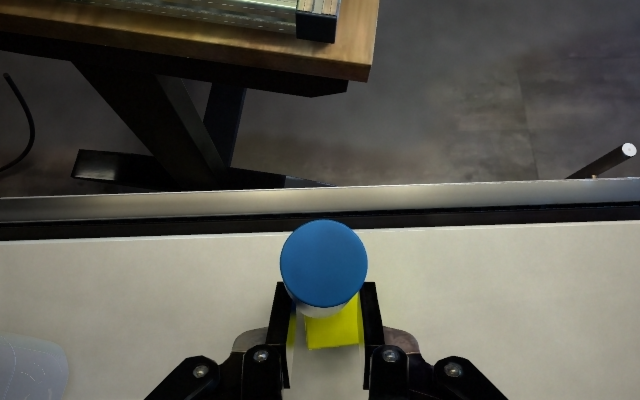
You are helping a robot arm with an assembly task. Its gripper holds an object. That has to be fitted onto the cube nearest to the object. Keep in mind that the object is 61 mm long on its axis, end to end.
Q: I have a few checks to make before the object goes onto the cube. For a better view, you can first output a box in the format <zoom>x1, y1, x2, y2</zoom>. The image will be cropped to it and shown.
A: <zoom>200, 170, 400, 370</zoom>
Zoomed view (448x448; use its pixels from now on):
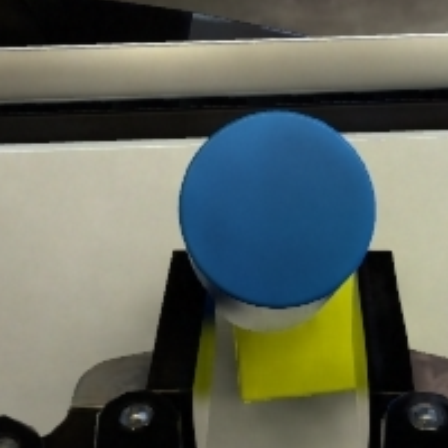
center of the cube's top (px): [301, 325]
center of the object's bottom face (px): [267, 258]
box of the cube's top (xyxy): [228, 250, 377, 403]
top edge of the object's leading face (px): [267, 187]
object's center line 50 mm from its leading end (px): [278, 219]
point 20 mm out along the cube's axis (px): [309, 321]
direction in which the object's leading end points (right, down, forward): [-0.04, 0.31, 0.95]

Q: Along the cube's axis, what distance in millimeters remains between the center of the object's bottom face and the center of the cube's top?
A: Unclear when looking along the axis: roughly 0 to 13 mm. A look from the side would settle it.
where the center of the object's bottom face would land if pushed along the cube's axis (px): [267, 259]

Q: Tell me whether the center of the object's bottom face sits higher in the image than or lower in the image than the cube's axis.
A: higher

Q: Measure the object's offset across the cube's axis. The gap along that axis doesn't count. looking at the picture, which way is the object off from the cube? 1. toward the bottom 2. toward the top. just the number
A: 2

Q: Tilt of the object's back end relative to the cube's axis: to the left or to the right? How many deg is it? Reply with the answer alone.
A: 0°

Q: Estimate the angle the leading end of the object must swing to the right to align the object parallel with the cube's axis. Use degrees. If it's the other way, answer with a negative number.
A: 0

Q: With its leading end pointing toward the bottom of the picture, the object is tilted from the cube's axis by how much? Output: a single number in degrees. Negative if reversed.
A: 1
